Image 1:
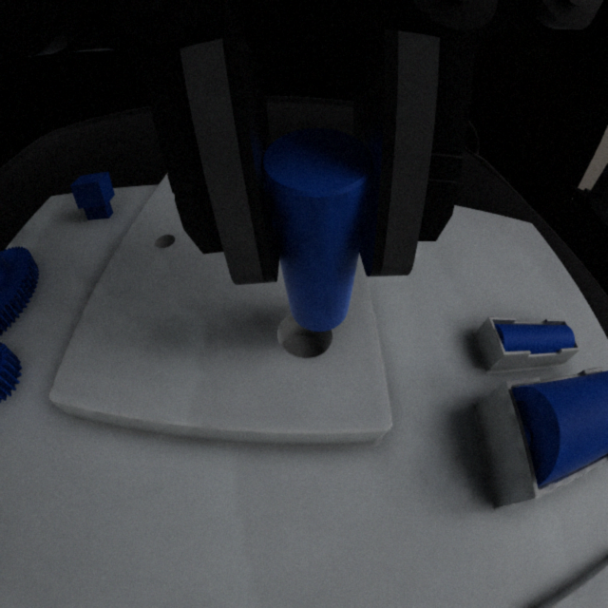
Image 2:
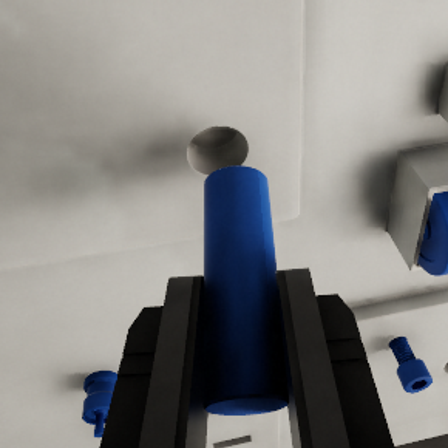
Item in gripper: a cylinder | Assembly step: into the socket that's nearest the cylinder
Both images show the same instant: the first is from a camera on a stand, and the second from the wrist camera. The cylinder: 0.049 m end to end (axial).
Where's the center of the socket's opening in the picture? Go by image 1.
[305, 333]

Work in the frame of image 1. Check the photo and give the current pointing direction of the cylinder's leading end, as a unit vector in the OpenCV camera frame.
[0.05, 0.43, 0.90]

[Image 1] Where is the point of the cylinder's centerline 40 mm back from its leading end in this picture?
[317, 200]

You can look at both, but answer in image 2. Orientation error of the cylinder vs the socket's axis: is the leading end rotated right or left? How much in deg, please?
right, 9.3°

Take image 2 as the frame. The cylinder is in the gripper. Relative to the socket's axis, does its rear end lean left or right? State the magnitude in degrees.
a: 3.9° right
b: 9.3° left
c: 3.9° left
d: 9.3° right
b

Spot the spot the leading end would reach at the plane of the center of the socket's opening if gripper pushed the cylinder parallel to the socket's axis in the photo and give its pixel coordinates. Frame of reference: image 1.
[313, 333]

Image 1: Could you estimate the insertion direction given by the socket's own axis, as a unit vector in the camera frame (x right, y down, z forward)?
[-0.08, 0.64, 0.76]

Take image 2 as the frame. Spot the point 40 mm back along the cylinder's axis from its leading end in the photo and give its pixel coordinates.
[244, 353]

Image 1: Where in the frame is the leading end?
[319, 304]

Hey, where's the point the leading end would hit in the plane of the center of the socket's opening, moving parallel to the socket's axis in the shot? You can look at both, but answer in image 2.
[227, 150]

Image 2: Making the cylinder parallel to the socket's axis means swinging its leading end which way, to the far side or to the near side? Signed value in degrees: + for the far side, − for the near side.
14.1

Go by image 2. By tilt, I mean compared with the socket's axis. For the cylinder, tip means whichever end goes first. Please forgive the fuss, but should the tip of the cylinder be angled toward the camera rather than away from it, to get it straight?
No

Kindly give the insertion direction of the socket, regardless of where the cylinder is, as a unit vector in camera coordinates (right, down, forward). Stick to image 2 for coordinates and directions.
[-0.18, -0.54, 0.82]

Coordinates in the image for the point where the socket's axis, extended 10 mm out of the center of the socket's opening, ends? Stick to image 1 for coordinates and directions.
[308, 313]

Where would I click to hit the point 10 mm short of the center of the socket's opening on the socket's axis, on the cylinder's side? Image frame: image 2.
[223, 175]

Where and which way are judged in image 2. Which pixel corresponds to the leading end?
[236, 183]

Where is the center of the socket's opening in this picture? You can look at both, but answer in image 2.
[218, 152]
